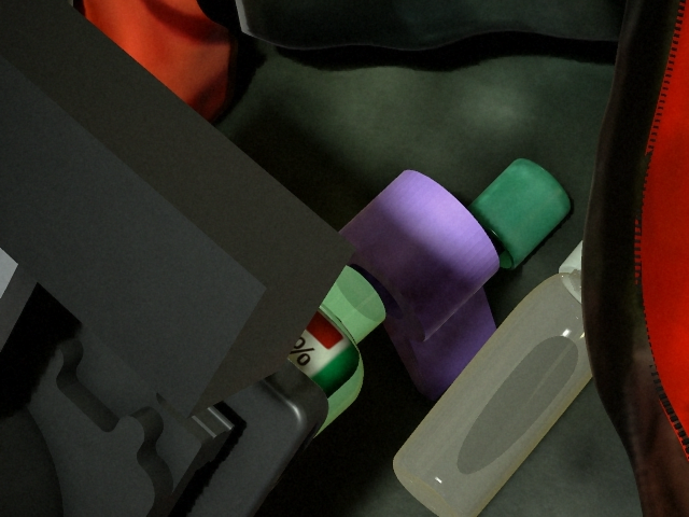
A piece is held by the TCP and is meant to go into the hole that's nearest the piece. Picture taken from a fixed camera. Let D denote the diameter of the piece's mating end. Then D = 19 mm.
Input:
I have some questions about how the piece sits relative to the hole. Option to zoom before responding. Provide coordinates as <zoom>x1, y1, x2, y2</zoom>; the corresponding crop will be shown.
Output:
<zoom>250, 210, 450, 410</zoom>
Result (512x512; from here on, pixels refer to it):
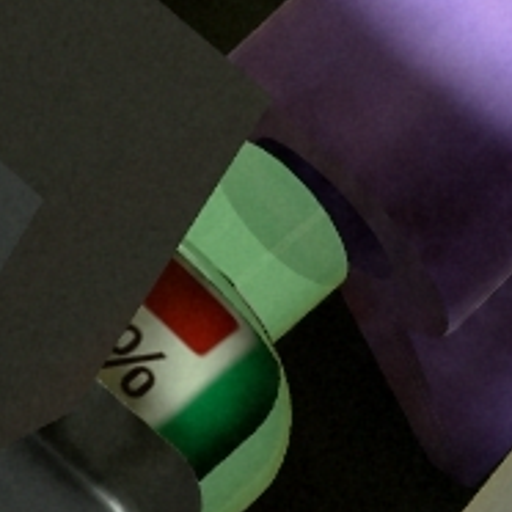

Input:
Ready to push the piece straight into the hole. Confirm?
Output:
No. Tilt the piece's tail end 9° farther from the camera, pivoting on its leading end. Shift the piece 3 mm down in the image and 3 mm farther from the camera. Then push it straight in.
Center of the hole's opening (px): [323, 208]
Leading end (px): [279, 212]
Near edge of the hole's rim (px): [340, 192]
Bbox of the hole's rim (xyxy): [255, 136, 392, 279]
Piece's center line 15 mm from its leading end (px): [175, 303]
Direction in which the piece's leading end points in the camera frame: [0.70, -0.60, 0.38]
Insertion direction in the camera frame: [0.71, -0.66, 0.24]
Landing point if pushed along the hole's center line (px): [310, 183]
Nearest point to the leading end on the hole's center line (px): [293, 237]
